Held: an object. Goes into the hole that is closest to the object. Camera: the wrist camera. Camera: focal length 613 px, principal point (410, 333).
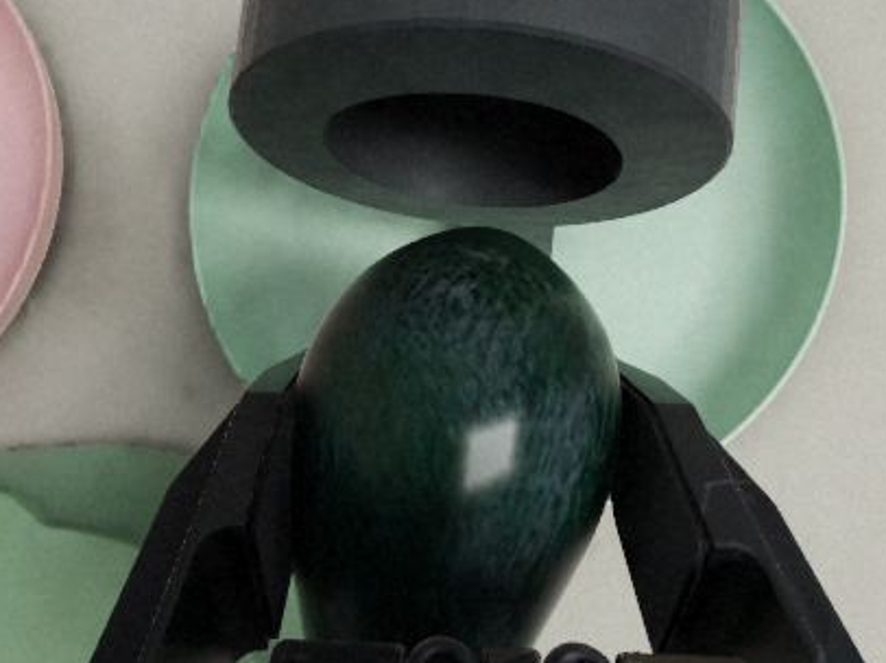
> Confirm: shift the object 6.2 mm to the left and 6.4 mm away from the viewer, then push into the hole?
No. Tilt the object's rear end 6° to the right, pivoting on its leading end. Then make that move, and slide it straight in.

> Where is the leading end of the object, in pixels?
(494, 231)

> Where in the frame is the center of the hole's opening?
(469, 162)

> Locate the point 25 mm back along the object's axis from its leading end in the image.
(465, 362)

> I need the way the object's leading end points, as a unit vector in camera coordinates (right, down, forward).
[0.22, -0.97, 0.08]

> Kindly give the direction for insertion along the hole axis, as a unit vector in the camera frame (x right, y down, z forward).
[0.12, -0.99, 0.08]

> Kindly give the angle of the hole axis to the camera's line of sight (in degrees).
69

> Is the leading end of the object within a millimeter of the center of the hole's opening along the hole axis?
No

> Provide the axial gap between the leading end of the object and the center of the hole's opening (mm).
15.0

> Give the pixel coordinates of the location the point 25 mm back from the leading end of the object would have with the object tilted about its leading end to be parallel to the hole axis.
(479, 364)

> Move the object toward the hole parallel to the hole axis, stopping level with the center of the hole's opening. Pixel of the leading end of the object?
(502, 153)

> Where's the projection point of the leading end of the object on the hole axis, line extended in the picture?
(461, 236)
